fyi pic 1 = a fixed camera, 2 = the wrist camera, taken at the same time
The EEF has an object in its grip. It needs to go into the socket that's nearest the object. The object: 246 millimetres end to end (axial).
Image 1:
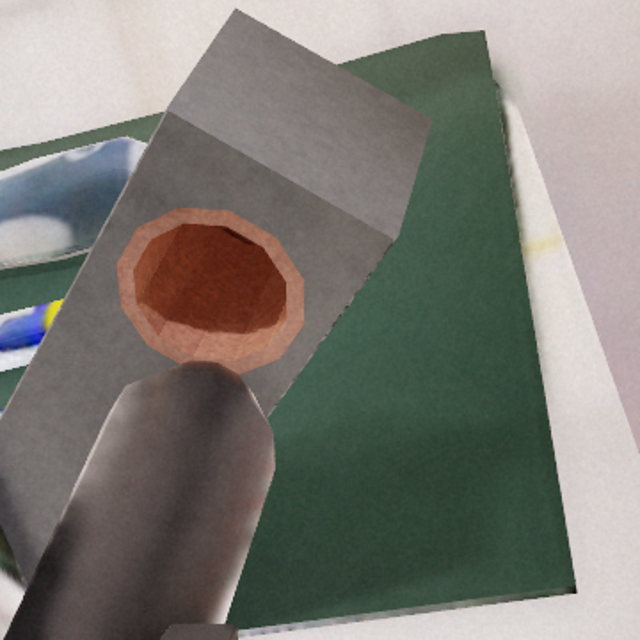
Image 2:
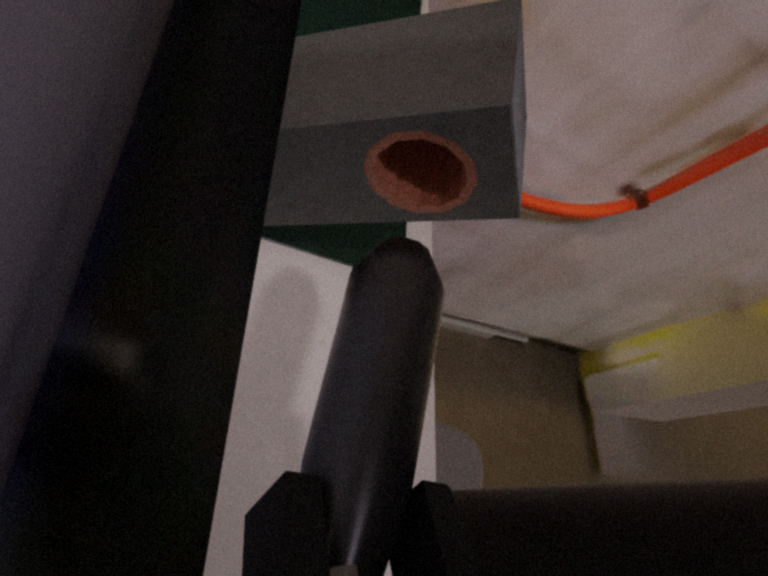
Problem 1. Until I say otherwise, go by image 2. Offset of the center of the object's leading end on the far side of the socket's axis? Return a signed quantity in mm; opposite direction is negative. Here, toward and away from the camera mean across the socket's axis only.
7.1

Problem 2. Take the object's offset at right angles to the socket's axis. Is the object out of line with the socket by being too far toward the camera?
No

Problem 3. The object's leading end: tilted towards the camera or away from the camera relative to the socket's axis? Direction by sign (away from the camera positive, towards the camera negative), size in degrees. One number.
-2

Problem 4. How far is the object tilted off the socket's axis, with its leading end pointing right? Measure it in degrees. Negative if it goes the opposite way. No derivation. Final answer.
0

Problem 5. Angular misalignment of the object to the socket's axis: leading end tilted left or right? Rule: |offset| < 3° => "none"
none
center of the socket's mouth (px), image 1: [209, 293]
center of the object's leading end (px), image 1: [207, 399]
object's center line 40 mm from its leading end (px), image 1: [129, 597]
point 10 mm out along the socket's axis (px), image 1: [192, 327]
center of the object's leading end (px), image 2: [403, 252]
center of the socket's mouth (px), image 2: [419, 176]
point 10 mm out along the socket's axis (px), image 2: [413, 205]
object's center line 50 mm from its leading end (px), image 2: [360, 455]
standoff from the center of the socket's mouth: 19.9 mm
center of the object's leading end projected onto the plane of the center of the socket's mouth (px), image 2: [416, 194]
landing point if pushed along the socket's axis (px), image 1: [239, 326]
